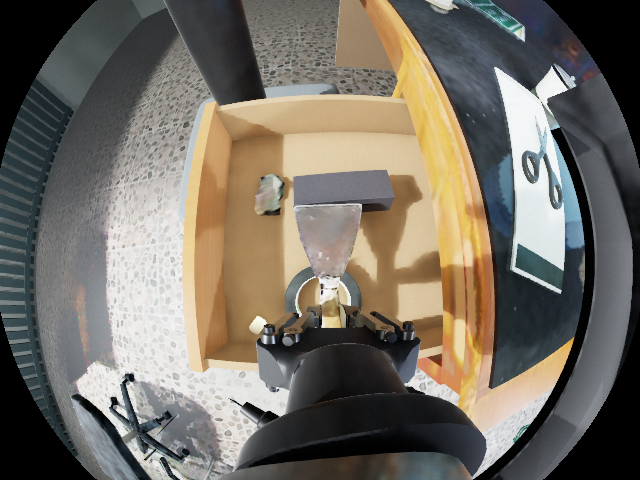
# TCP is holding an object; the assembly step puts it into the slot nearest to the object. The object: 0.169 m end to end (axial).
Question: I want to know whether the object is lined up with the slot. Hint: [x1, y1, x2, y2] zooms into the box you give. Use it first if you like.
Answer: [150, 150, 400, 400]
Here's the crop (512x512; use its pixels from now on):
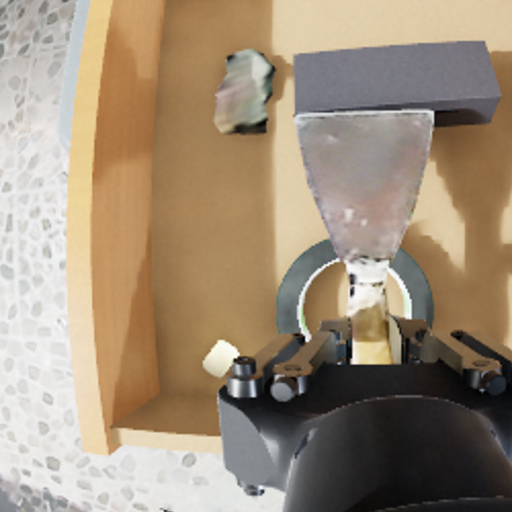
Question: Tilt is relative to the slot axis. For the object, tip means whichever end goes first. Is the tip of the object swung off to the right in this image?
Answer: Yes.
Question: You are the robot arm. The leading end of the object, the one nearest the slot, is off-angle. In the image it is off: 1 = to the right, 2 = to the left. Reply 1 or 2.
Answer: 1
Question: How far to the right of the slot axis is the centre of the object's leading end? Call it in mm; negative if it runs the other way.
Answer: -16
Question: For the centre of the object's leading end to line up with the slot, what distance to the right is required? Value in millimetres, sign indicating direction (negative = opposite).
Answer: 16
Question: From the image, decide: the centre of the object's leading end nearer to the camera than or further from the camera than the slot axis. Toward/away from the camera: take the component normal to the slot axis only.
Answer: nearer
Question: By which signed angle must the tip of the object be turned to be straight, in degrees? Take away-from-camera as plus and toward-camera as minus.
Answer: +15°
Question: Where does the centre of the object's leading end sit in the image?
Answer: (363, 110)
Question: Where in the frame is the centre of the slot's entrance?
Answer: (393, 114)
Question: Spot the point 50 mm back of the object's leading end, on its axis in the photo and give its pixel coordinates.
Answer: (367, 206)
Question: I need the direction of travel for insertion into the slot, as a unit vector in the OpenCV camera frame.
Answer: [-0.07, -0.91, 0.40]
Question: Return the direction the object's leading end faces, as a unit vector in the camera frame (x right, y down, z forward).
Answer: [-0.03, -0.99, 0.15]
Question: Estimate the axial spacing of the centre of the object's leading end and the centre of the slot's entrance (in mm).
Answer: 11 mm
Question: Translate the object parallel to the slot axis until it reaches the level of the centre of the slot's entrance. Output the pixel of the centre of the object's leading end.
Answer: (361, 93)
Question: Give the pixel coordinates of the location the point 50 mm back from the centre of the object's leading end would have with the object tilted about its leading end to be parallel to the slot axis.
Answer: (373, 199)
